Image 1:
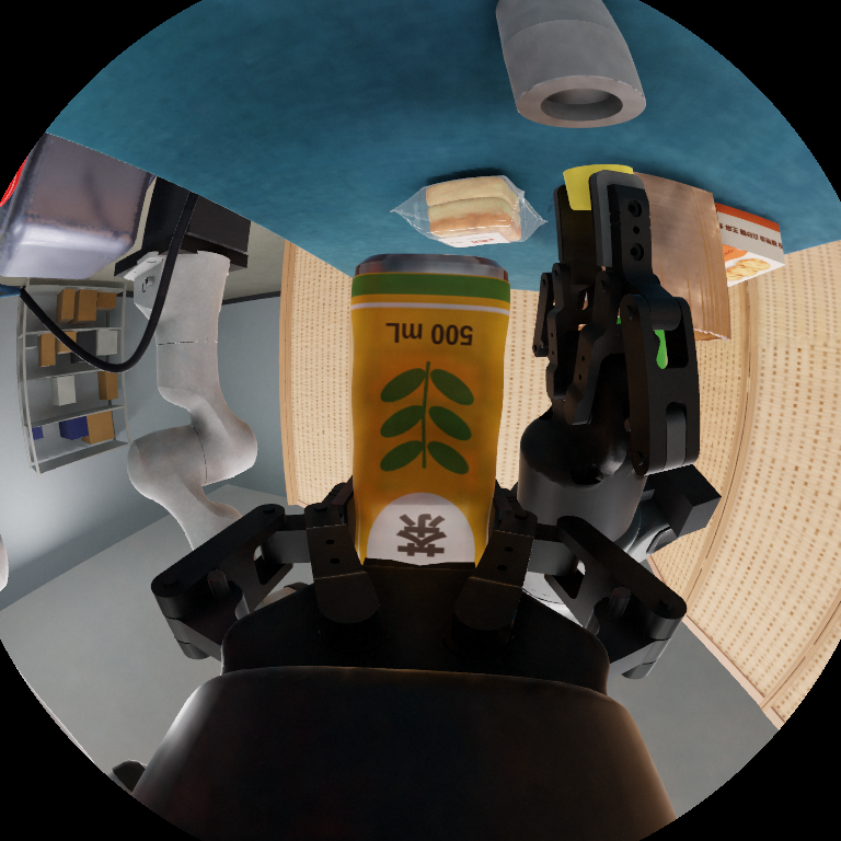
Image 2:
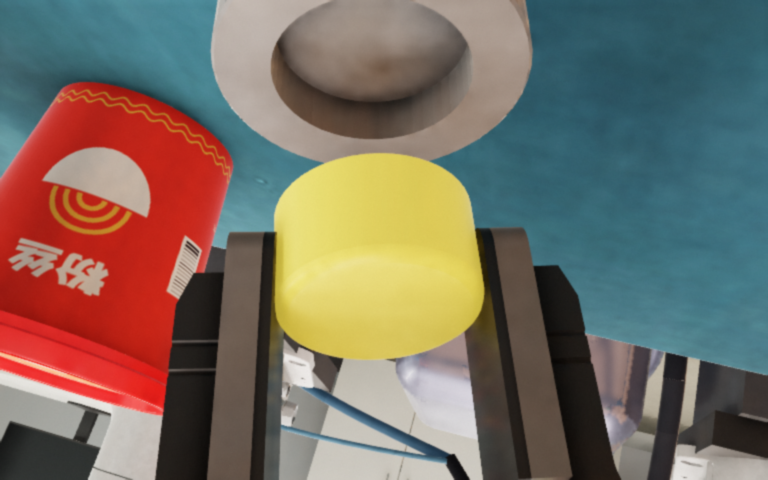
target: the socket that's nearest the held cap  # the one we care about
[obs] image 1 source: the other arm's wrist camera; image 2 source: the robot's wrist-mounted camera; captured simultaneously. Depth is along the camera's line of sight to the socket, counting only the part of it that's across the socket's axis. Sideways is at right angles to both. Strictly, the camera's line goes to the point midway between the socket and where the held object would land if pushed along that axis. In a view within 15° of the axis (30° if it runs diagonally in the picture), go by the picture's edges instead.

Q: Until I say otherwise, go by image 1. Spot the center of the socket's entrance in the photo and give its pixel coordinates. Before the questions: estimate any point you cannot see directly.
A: (581, 106)

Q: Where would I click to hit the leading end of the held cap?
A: (597, 170)

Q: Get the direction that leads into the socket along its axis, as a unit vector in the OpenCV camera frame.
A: [-0.14, -0.88, -0.45]

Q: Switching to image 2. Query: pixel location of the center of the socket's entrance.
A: (372, 75)

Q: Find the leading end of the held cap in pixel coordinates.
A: (373, 219)

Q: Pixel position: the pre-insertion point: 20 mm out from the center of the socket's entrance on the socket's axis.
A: (372, 164)

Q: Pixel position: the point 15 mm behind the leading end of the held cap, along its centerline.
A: (379, 300)

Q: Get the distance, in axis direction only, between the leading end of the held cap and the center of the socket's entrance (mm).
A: 32.0 mm

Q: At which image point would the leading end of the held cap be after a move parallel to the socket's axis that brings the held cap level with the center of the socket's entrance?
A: (373, 69)

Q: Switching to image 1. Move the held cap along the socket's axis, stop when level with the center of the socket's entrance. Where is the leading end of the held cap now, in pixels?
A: (584, 107)

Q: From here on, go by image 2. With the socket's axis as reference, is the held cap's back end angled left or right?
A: right

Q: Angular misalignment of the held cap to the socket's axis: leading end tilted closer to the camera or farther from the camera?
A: farther

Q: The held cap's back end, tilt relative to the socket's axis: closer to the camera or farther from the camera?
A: closer

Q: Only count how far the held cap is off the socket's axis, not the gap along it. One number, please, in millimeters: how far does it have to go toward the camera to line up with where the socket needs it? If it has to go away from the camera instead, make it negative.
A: -1.5 mm

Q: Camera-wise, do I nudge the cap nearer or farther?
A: farther

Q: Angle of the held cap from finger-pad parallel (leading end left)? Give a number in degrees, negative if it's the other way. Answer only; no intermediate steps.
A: 1
